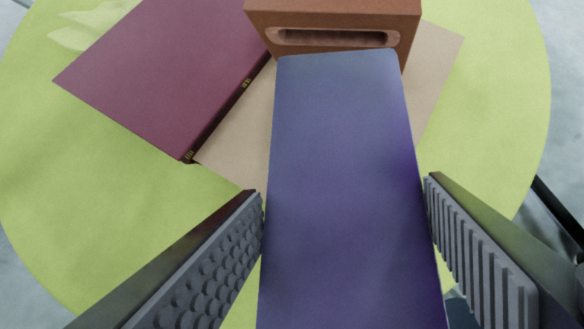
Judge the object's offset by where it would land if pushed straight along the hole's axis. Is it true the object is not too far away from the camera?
Yes
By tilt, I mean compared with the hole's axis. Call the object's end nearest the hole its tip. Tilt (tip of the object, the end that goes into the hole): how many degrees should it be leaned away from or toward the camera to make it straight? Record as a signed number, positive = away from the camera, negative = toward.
-6°
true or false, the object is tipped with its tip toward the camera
false
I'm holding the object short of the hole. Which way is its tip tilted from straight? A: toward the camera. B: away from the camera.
B
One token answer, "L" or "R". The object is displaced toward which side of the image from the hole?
R
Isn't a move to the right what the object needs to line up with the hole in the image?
No
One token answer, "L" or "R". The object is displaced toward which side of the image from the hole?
R
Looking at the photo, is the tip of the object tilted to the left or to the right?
To the left.
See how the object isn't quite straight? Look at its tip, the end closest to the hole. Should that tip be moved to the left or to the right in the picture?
Right
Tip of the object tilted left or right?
Left
